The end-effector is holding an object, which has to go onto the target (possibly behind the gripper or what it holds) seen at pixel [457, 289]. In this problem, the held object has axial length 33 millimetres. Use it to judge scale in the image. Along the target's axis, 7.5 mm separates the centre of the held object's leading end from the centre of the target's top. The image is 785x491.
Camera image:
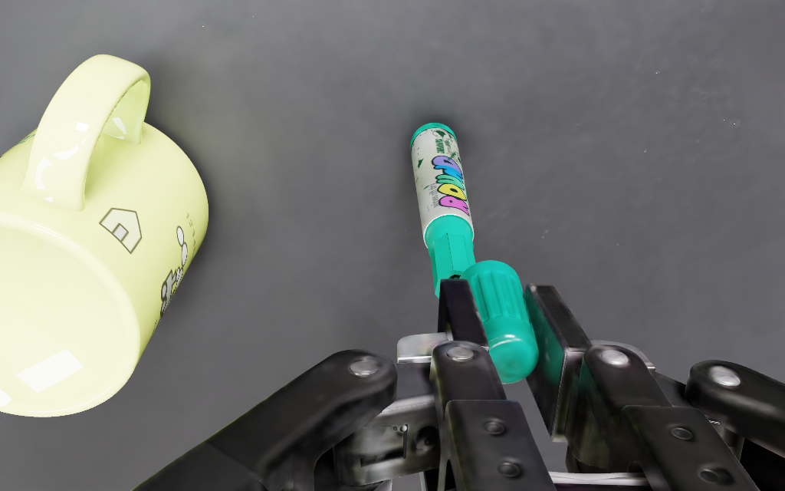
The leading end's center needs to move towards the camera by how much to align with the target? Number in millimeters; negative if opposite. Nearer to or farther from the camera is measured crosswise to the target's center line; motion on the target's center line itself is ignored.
-3.5
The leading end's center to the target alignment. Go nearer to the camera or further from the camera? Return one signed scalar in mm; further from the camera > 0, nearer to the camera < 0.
3.5
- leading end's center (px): (487, 288)
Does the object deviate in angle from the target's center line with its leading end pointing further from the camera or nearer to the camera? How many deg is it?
2.6° further
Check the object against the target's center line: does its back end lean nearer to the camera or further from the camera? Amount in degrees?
2.6° nearer
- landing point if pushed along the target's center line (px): (484, 273)
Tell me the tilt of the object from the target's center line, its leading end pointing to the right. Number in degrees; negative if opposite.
-0.5
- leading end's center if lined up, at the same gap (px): (460, 304)
